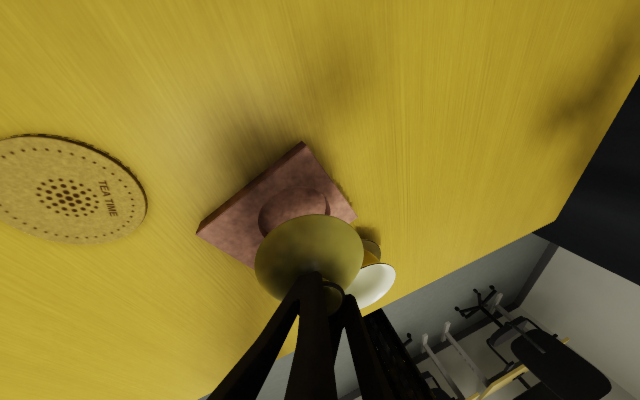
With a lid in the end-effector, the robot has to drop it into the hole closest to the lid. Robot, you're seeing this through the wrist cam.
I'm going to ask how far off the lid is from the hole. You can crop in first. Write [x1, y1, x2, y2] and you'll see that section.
[160, 90, 420, 350]
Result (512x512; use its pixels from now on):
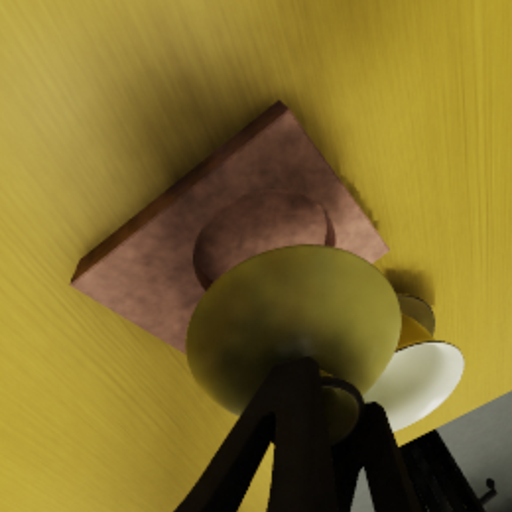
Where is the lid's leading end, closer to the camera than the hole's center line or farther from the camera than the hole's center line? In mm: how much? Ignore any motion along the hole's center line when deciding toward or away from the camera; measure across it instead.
16.5 mm closer
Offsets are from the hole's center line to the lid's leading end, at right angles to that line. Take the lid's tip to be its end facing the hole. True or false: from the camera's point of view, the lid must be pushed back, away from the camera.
True
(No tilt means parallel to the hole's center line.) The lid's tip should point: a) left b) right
a
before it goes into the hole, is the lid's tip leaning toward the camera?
no
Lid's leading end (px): (298, 339)
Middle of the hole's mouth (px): (268, 255)
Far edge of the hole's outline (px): (286, 304)
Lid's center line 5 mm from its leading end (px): (300, 349)
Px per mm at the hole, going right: 1.8
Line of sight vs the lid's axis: 41.4°
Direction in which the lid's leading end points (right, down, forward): [-0.19, -0.37, 0.91]
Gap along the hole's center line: 77.3 mm
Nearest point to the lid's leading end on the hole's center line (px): (308, 367)
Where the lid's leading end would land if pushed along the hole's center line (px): (260, 231)
